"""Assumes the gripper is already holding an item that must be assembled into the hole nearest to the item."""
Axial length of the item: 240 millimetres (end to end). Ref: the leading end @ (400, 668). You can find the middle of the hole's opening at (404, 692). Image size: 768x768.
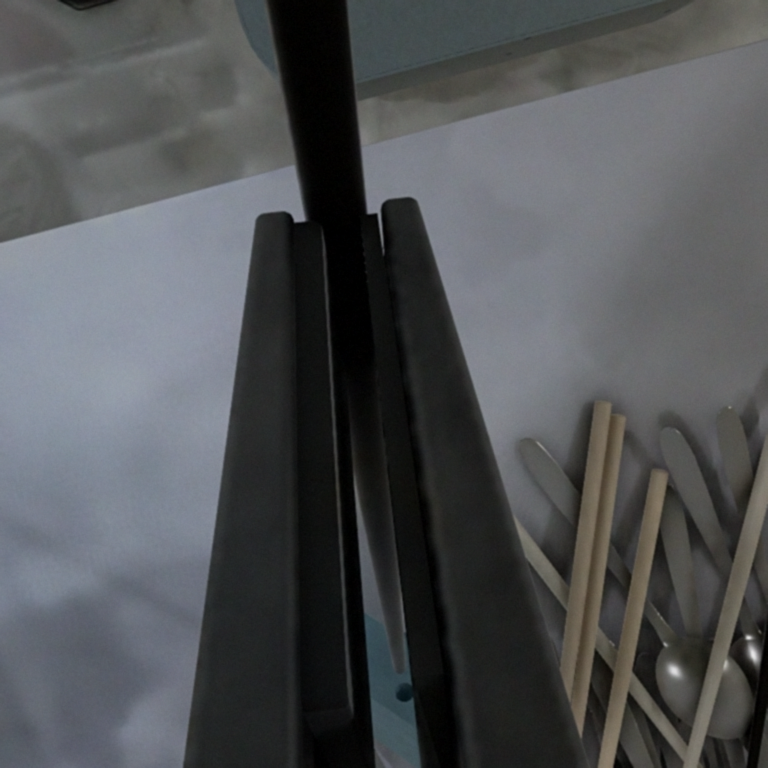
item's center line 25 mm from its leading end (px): (397, 649)
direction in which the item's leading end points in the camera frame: [0.05, 0.57, 0.82]
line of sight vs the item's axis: 13°
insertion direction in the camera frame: [0.08, 0.75, 0.66]
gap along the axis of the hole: 19.1 mm
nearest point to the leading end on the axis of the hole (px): (401, 667)
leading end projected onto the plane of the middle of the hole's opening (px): (403, 692)
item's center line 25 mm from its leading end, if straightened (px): (395, 631)
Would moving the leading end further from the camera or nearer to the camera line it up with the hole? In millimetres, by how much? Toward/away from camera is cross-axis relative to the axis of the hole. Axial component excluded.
further, 0.1 mm
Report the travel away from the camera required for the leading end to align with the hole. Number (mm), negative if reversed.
0.1
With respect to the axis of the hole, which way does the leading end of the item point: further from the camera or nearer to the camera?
further
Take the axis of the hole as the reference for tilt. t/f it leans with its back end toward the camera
true
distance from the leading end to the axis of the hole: 0.5 mm
